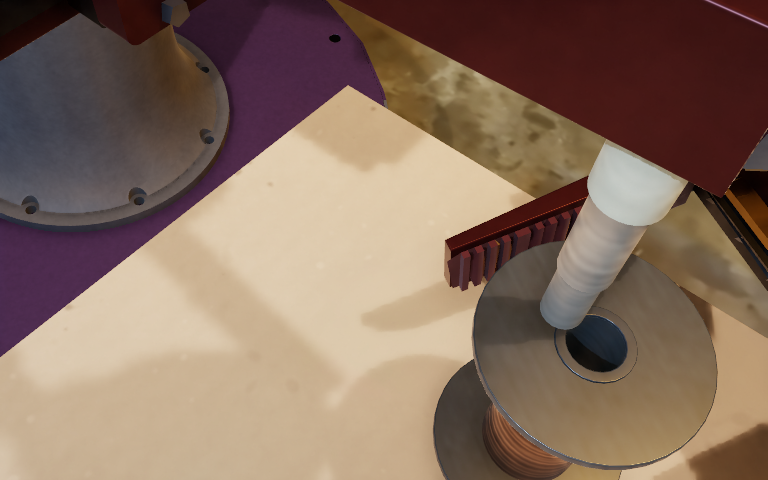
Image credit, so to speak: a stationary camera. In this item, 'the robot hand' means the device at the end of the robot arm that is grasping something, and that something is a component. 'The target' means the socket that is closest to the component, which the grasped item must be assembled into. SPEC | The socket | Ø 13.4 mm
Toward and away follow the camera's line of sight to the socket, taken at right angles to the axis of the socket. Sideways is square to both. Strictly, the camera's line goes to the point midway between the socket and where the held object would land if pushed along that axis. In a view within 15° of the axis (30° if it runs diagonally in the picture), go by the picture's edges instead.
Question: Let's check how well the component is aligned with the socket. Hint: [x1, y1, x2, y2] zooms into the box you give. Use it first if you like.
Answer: [460, 230, 670, 440]
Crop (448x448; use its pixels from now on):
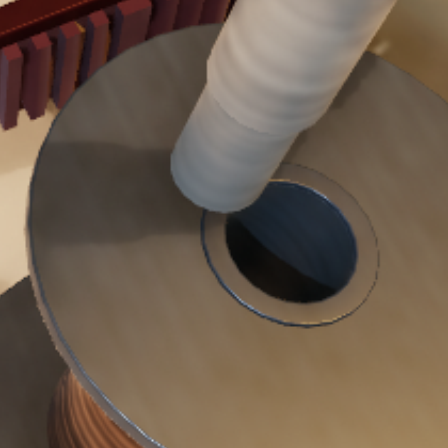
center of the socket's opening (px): [290, 240]
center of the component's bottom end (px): [214, 174]
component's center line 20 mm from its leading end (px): [271, 74]
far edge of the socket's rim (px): [320, 194]
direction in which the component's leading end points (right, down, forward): [-0.08, 0.55, 0.83]

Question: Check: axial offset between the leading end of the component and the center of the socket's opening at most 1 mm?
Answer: no
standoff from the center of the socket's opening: 2.9 mm
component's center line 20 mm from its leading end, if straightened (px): [273, 76]
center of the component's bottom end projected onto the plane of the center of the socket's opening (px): [207, 186]

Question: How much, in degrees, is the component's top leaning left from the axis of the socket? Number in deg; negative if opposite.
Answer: 1

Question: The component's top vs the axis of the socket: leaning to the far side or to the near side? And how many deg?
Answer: 0 degrees

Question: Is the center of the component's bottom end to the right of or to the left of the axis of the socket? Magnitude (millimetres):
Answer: 10.1 mm left

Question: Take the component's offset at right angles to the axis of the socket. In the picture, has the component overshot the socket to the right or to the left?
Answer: It has overshot to the left.
